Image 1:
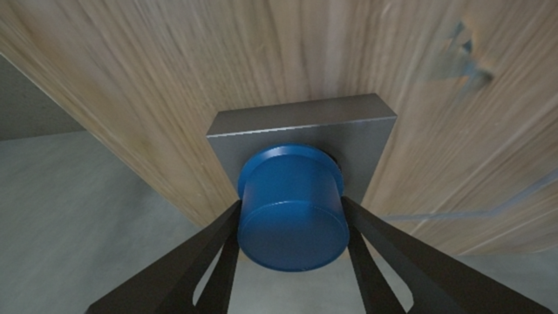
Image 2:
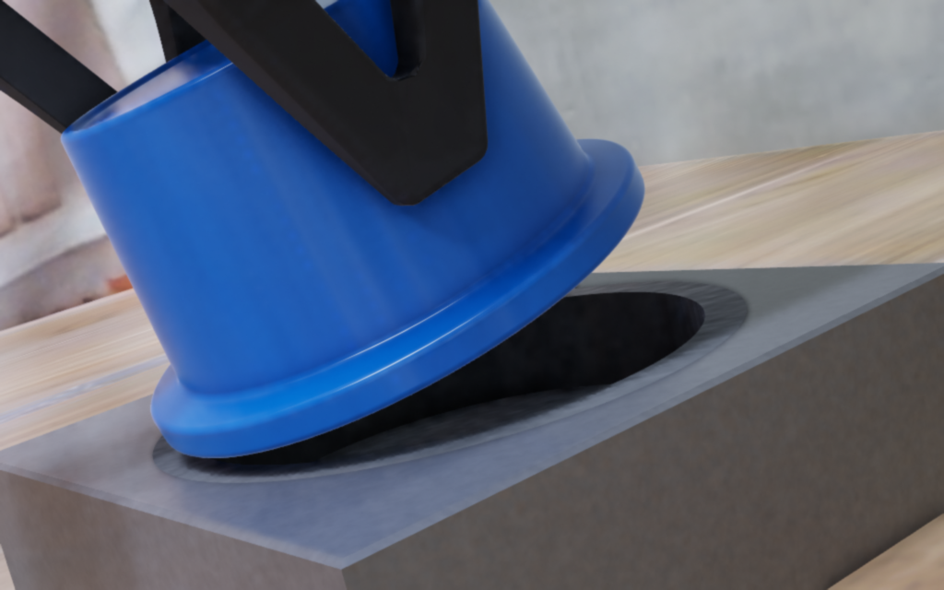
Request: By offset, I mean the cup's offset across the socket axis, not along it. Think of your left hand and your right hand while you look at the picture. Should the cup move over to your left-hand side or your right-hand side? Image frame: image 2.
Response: It should move over to the right-hand side.
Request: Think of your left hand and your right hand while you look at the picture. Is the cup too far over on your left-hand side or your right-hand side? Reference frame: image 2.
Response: It's too far over on the left-hand side.
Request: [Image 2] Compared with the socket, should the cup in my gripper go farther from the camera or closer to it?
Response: It should go farther from the camera.
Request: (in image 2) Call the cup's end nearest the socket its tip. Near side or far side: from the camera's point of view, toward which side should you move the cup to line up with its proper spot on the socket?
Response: Far side
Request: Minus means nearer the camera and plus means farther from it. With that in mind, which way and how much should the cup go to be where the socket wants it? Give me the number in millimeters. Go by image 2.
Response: +7 mm
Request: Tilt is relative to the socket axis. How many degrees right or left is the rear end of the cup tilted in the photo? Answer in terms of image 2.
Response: 14° left.
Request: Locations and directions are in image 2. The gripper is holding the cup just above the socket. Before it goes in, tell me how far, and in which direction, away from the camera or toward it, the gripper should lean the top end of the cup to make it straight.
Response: 8 degrees, away from the camera
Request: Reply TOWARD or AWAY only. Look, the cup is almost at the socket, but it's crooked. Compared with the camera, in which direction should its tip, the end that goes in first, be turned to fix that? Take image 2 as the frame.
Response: TOWARD
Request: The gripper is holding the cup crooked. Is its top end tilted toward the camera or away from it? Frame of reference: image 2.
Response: toward
